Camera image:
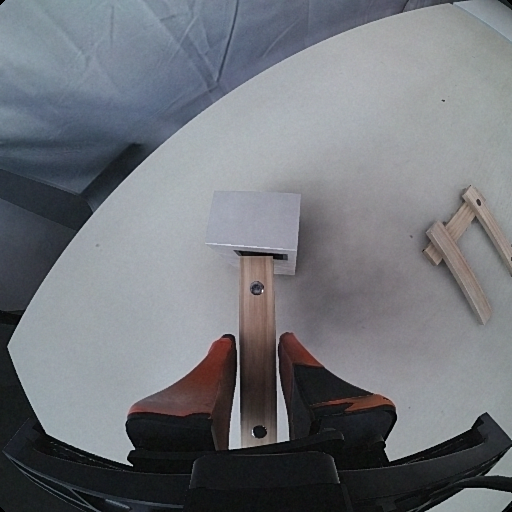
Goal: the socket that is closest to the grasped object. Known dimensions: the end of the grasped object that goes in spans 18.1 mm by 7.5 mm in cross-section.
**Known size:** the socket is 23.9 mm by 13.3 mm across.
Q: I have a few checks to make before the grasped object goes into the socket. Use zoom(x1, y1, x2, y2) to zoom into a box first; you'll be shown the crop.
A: zoom(180, 230, 330, 380)
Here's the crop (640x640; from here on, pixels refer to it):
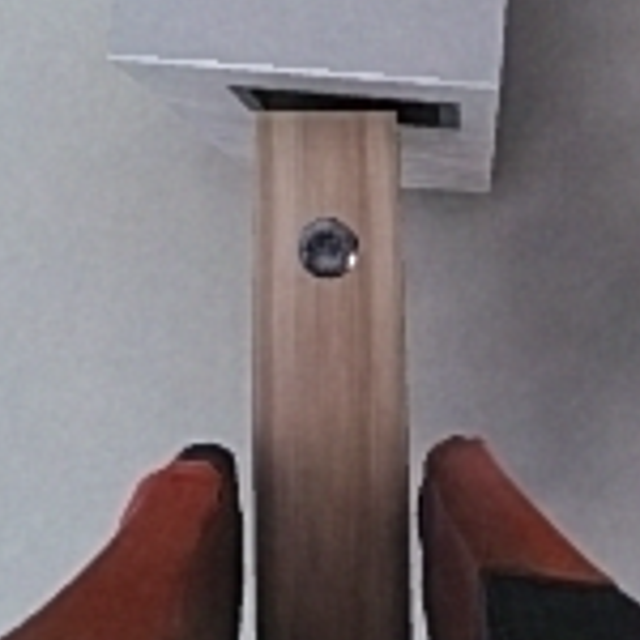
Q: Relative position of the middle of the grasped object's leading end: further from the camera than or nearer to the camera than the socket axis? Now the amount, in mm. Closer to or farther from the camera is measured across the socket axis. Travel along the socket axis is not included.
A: Can't tell exactly from this view: somewhere between 7.0 mm nearer and 5.0 mm further. A closer look or another angle would help.
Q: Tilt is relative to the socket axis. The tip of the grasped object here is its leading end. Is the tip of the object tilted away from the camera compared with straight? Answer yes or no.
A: yes
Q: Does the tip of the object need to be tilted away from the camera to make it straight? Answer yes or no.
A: no
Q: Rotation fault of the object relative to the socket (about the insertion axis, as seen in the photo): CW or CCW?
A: CW
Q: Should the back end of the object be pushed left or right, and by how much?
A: Left, 7°
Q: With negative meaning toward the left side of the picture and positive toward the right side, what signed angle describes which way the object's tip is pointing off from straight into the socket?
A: -7°
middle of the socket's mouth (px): (347,108)
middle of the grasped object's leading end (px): (325,119)
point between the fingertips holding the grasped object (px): (331,508)
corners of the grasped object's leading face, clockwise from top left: (254,109), (397,109), (391,129), (255,129)
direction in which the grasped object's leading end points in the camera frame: [-0.01, -0.93, 0.36]
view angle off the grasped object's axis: 69°
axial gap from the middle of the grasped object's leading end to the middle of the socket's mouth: 1.8 mm
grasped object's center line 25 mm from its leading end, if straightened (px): (302,312)
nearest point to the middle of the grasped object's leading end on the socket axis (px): (346,121)
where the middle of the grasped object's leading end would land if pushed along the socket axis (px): (326,106)
